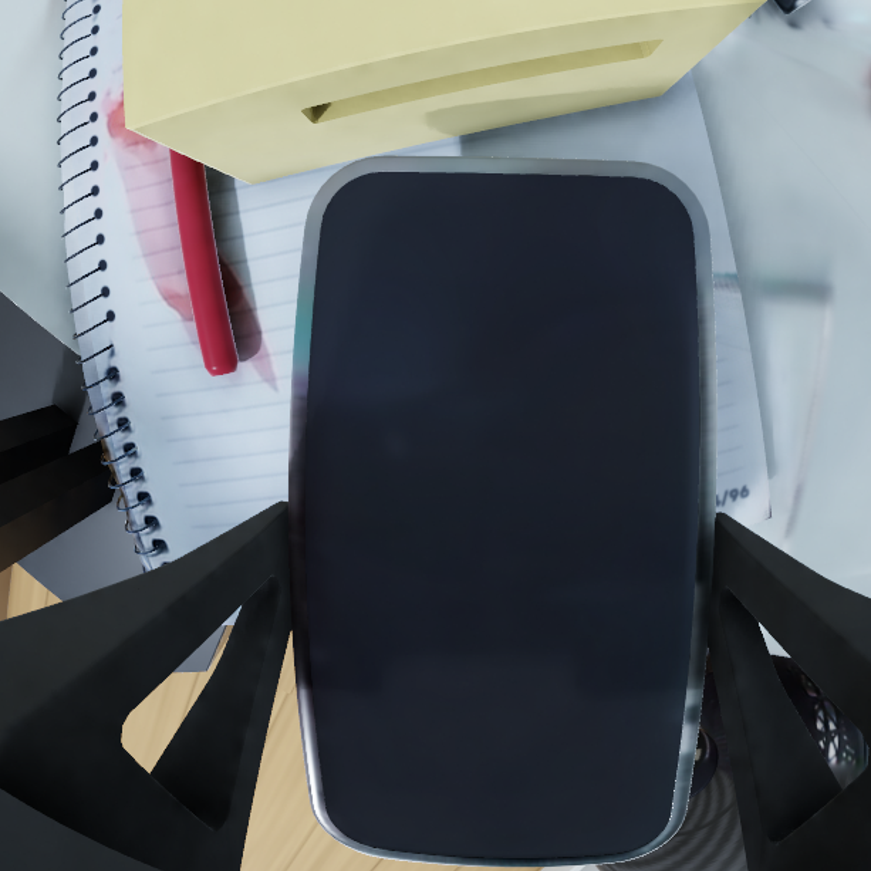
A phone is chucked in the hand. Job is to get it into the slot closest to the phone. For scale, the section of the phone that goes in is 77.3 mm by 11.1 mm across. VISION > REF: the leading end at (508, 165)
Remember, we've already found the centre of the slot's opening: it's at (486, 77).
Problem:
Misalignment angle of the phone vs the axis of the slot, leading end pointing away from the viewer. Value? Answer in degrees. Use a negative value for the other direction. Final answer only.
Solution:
13.1
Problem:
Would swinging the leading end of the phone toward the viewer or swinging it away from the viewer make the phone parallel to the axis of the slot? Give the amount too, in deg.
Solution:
toward, 13.1°
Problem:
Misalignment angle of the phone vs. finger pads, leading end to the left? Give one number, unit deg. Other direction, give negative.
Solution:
0.3
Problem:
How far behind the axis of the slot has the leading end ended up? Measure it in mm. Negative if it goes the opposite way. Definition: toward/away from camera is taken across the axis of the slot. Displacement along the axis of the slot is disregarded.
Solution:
-5
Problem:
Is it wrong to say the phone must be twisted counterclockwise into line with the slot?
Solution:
Yes
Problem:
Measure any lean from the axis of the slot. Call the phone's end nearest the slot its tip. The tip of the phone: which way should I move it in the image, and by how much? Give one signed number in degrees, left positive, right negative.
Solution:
13.6°
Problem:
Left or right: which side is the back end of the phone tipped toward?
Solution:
Left
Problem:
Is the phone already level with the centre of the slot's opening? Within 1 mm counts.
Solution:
no
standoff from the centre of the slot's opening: 20 mm
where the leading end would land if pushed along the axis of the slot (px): (486, 70)
